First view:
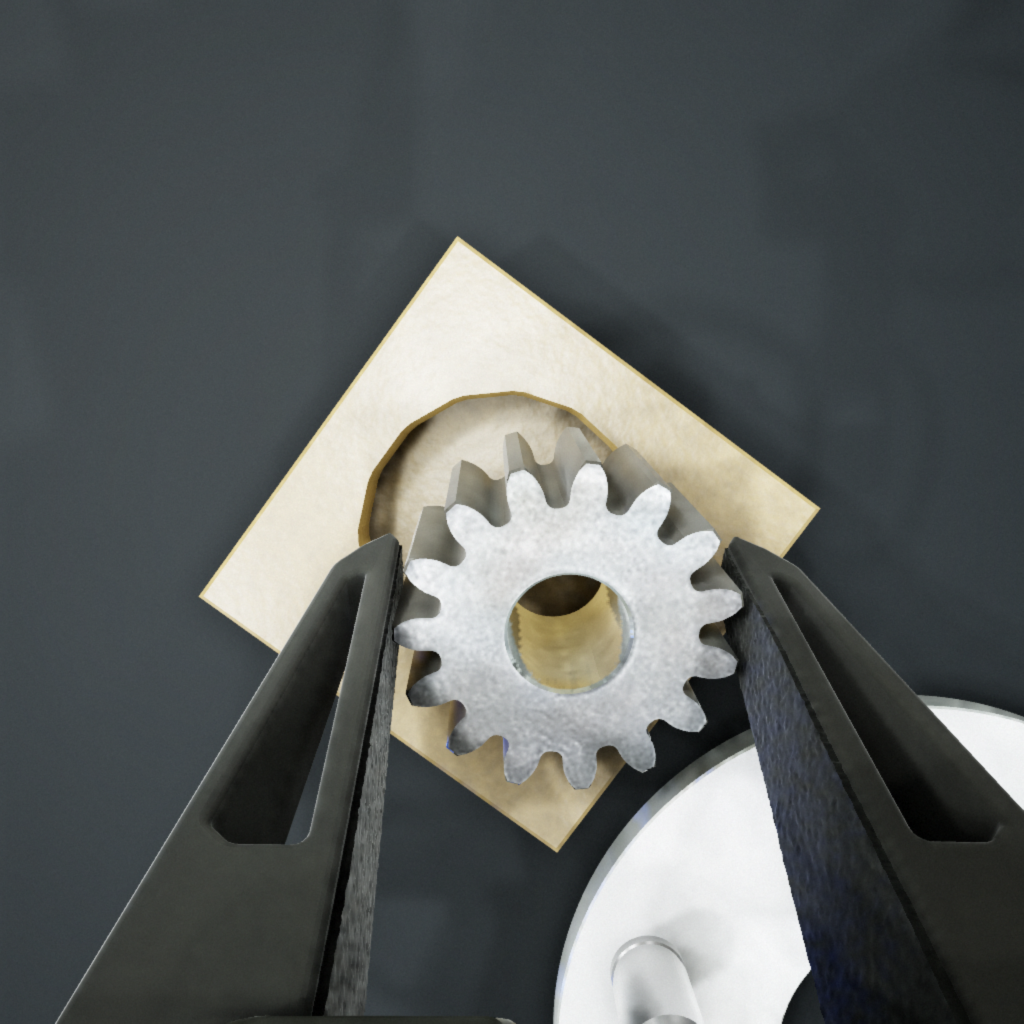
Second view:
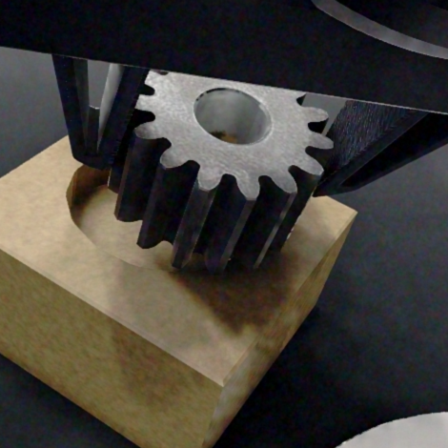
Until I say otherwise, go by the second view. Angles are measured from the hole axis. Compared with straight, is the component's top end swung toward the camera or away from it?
The top end is swung toward the camera.
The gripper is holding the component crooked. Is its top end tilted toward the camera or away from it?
toward
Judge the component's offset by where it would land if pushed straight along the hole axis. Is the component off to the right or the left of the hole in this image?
The right
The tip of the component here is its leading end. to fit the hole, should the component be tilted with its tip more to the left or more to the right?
right
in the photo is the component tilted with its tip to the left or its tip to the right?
left
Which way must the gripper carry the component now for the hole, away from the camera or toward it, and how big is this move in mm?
Away from the camera, 2.4 mm.
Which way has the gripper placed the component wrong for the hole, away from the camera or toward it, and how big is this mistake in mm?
Toward the camera, 2.4 mm.
